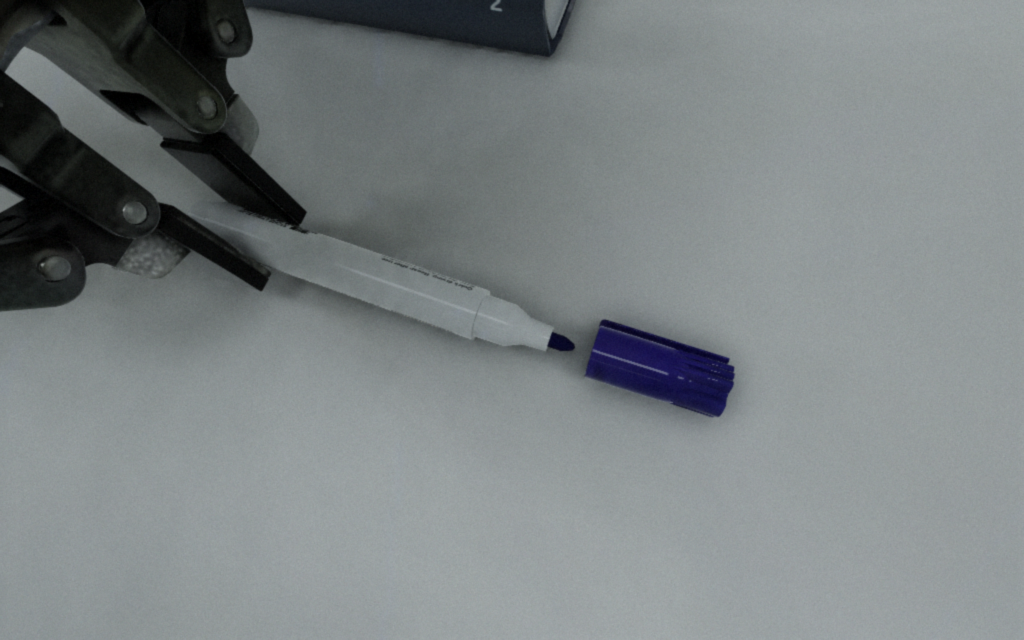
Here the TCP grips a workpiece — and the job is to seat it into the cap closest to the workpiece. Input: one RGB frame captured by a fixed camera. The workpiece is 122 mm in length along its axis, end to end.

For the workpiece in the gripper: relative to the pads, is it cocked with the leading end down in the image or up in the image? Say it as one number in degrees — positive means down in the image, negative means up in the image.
1
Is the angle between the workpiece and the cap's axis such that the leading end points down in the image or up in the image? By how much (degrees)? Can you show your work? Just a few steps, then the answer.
Leading end at x=574, y=347
50 mm back along its center line: x=412, y=291
If it were straight, that would be at x=416, y=297
The difference has a component of 4.9 px up in the image
At about 3.35 px/mm, that's 4.9 / 3.35 = 1.5 mm
Its rear end leans asin(1.5 / 50) = 2° that way, so its leading end points down in the image
=> 2 degrees down
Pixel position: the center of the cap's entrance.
x=592, y=351
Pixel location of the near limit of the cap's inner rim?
x=591, y=350
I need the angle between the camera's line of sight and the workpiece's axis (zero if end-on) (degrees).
89
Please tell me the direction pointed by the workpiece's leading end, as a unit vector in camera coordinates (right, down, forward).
[0.94, 0.32, -0.12]
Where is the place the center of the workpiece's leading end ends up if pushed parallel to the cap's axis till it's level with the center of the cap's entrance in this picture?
x=591, y=353
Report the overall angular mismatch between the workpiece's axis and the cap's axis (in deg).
5
